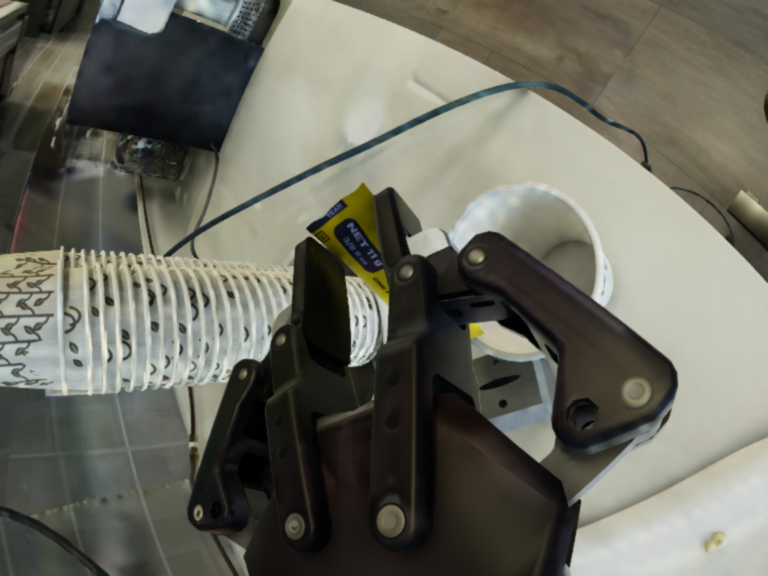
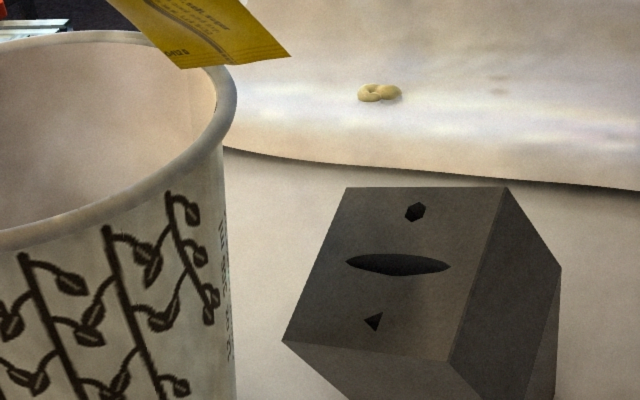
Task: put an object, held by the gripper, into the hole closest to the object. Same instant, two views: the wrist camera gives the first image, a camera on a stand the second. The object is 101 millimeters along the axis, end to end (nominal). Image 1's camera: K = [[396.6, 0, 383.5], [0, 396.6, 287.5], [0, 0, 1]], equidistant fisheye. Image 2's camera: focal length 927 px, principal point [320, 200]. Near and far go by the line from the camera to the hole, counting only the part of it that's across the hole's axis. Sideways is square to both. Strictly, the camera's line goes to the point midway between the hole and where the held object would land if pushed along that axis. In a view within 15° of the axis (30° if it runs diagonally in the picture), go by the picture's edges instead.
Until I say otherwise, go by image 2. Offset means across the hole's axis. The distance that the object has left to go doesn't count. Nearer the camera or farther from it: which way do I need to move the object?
Nearer the camera.
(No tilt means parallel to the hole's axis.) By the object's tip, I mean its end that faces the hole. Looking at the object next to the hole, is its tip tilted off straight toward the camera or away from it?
Its tip is tilted off away from the camera.
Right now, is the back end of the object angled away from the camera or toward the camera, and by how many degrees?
Toward the camera, 3.1 degrees
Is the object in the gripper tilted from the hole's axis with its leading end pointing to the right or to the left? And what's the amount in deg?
3.3 degrees right
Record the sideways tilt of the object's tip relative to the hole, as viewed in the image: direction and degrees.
Right, 3.3°
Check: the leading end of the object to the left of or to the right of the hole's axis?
right
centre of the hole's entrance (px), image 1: [499, 382]
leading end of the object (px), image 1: [458, 343]
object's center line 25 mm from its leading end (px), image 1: [435, 317]
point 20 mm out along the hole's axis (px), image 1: [488, 371]
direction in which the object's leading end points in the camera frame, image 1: [0.56, 0.58, 0.60]
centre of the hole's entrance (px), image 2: [395, 264]
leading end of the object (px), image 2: [233, 64]
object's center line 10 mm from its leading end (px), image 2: [200, 32]
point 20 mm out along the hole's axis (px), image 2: [353, 218]
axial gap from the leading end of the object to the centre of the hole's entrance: 68 mm
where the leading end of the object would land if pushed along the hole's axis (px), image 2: [397, 252]
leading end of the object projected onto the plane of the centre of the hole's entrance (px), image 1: [501, 386]
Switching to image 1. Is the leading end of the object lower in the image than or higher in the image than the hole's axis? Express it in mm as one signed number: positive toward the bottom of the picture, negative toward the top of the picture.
3
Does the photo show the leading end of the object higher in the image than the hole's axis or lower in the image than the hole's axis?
lower
